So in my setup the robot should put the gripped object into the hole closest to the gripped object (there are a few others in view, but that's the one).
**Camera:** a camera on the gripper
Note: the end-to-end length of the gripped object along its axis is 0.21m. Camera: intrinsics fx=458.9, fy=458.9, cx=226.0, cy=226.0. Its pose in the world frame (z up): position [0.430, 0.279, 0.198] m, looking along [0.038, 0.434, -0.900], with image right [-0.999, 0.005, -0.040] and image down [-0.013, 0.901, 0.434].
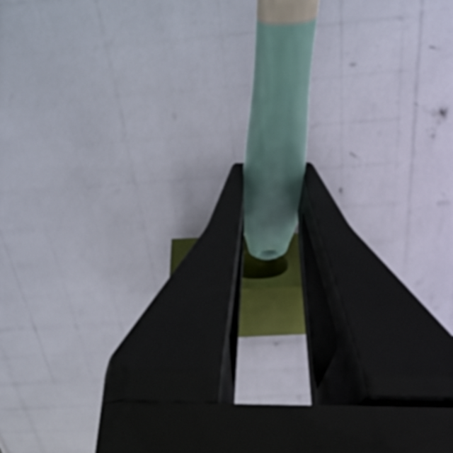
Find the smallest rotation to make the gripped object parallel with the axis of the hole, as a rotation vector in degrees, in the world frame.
[9, 0, 0]
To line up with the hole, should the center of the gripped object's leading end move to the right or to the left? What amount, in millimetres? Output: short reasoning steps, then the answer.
Leading end at [267, 256], hole at [258, 265]
Gap along the axis ≈ 3.6 mm
Pushed straight in, it lands at [266, 261]
Its miss has a component of 7.4 px to the right
Scale that way ≈ 2.55 px/mm
Offset = 7.4 / 2.55 = 2.9 mm
=> left, 2.9 mm
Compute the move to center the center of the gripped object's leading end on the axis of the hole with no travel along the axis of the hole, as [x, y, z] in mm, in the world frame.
[3.1, 0.9, 1.8]
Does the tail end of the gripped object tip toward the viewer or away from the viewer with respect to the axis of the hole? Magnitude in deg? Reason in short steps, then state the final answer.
If it were straight, the gripped object would be seen about 34° from end-on
It's seen about 25° from end-on
Its tail end leans 34 - 25 = 9° toward the viewer, so its leading end points away from the viewer
=> toward, 9 degrees
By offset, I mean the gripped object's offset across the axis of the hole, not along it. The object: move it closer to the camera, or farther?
Closer
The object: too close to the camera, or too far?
Too far
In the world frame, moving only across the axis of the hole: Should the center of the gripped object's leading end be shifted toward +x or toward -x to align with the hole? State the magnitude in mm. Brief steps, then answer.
Move to the right ≈ -2.9 mm, along [-1.00, 0.02, 0.06]
Move away from the viewer ≈ -2.2 mm, along [-0.06, -0.44, -0.89]
x: -2.9 × -1.0 + -2.2 × -0.06 = 3.0 mm
=> +x, 3.0 mm
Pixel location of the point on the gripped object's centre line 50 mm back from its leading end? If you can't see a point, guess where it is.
[273, 184]
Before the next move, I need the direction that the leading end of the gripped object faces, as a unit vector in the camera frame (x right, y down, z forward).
[0.04, 0.48, 0.88]
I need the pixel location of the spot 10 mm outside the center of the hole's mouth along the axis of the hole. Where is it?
[259, 250]
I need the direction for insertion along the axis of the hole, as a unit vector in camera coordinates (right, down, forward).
[0.03, 0.61, 0.79]
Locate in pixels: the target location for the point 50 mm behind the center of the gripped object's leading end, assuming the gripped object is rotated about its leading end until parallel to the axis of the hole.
[273, 163]
